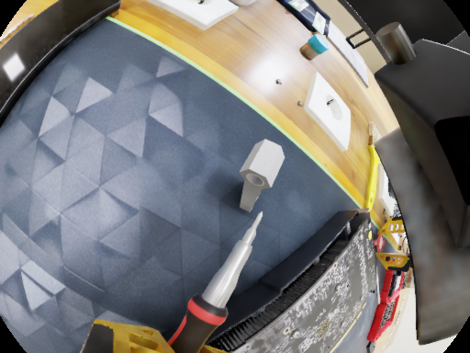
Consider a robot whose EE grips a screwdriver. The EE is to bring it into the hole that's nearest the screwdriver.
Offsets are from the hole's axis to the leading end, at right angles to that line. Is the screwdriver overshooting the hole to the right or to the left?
right

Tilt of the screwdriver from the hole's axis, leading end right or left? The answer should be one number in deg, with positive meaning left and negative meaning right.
-1

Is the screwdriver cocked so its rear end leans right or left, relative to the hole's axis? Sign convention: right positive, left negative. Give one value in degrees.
-1

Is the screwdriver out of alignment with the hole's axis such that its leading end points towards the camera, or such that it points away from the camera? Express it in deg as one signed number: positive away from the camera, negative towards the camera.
0

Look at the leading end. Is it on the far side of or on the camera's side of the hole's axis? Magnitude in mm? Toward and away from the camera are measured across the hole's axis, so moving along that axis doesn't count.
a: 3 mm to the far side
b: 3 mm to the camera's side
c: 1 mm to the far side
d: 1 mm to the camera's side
b

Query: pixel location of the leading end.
[262, 211]

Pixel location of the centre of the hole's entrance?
[254, 179]

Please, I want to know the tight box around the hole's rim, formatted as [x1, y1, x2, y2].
[247, 174, 262, 185]

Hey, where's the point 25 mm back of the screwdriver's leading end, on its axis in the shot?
[233, 264]

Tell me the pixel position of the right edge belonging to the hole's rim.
[262, 183]

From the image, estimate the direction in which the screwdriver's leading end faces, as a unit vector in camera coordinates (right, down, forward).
[0.47, -0.78, 0.41]

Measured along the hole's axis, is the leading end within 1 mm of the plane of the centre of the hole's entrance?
no

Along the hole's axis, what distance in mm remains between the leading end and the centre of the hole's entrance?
13 mm

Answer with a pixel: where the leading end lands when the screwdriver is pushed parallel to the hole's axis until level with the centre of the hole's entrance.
[274, 186]

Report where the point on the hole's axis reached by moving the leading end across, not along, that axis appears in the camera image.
[242, 203]
